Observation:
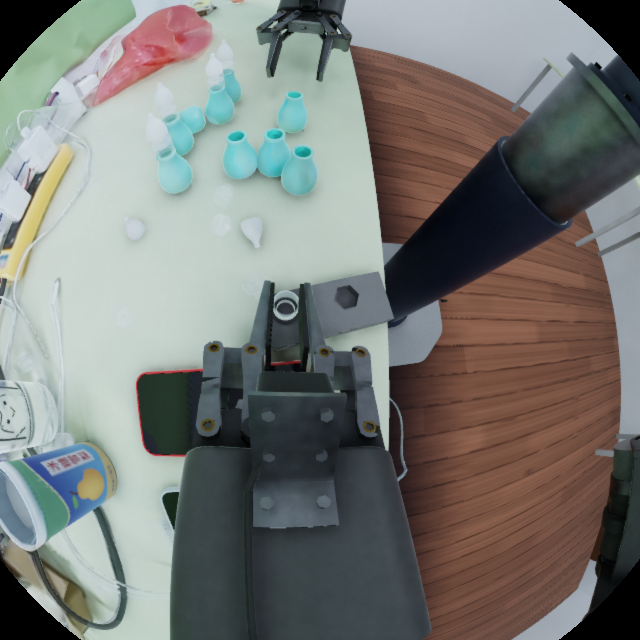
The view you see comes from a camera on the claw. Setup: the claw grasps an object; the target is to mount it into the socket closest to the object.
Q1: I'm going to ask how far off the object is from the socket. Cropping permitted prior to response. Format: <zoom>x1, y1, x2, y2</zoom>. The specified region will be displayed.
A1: <zoom>230, 250, 330, 350</zoom>
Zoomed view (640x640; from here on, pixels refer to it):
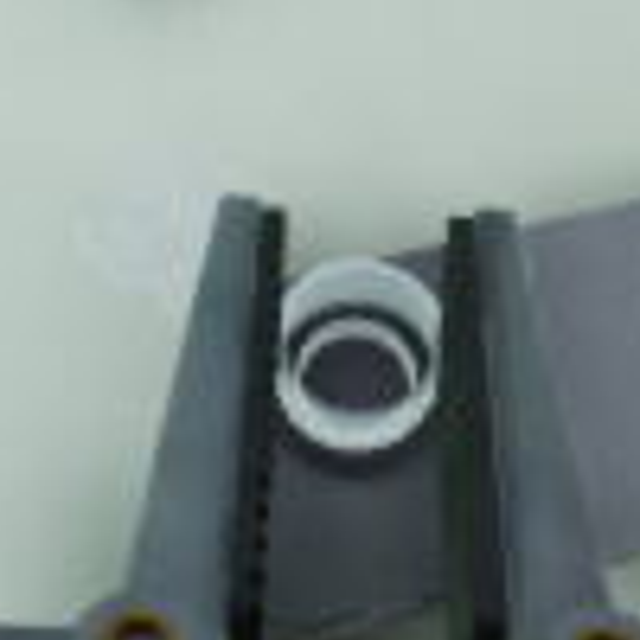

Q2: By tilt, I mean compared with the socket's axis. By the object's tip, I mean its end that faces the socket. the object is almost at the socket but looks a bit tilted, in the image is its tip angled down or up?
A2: its tip is angled down.

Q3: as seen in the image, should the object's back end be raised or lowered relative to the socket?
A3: it should be lowered.

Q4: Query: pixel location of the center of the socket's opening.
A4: (355, 392)

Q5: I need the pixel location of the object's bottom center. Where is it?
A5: (354, 389)

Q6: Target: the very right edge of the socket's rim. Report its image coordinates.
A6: (445, 395)

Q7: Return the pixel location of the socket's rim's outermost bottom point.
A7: (353, 481)

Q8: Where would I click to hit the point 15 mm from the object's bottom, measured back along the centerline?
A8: (358, 348)

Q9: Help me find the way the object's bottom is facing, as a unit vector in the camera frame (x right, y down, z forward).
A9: [-0.16, 0.28, 0.95]

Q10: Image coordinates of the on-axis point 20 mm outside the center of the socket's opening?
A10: (358, 352)

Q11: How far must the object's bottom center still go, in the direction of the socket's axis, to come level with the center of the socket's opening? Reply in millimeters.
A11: Hard to tell from nearly end-on: about 0 to 11 mm. A side view would settle it.

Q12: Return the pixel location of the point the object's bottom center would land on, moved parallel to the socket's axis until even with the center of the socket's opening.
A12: (353, 394)

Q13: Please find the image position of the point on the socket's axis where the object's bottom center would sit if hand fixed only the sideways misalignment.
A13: (355, 388)
